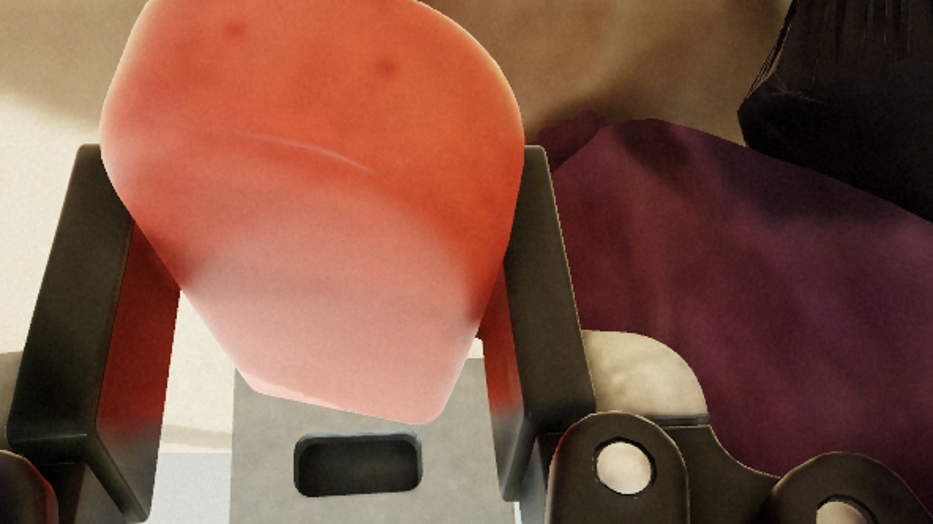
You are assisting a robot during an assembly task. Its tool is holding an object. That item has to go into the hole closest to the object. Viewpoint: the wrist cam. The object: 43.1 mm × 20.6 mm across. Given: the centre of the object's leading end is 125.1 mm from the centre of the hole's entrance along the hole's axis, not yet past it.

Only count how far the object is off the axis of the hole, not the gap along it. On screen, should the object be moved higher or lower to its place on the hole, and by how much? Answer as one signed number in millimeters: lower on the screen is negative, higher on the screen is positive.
-4 mm
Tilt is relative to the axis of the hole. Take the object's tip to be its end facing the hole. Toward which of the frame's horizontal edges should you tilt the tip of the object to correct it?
Toward the bottom edge
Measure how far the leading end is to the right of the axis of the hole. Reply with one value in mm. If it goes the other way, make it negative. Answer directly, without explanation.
-2
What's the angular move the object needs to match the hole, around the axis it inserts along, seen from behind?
14 degrees counterclockwise
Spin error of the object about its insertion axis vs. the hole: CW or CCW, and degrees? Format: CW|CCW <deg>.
CW 14
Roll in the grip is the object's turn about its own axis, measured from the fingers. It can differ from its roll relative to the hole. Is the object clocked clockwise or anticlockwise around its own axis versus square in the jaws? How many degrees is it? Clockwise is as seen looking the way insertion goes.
14° clockwise
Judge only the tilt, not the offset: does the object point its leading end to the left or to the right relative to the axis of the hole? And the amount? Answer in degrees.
1° right
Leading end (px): [350, 362]
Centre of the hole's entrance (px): [358, 462]
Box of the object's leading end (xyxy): [242, 301, 454, 424]
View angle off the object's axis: 12°
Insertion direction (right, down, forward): [-0.16, 0.34, 0.93]
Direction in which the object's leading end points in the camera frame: [-0.15, 0.30, 0.94]
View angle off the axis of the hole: 8°
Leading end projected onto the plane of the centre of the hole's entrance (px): [354, 449]
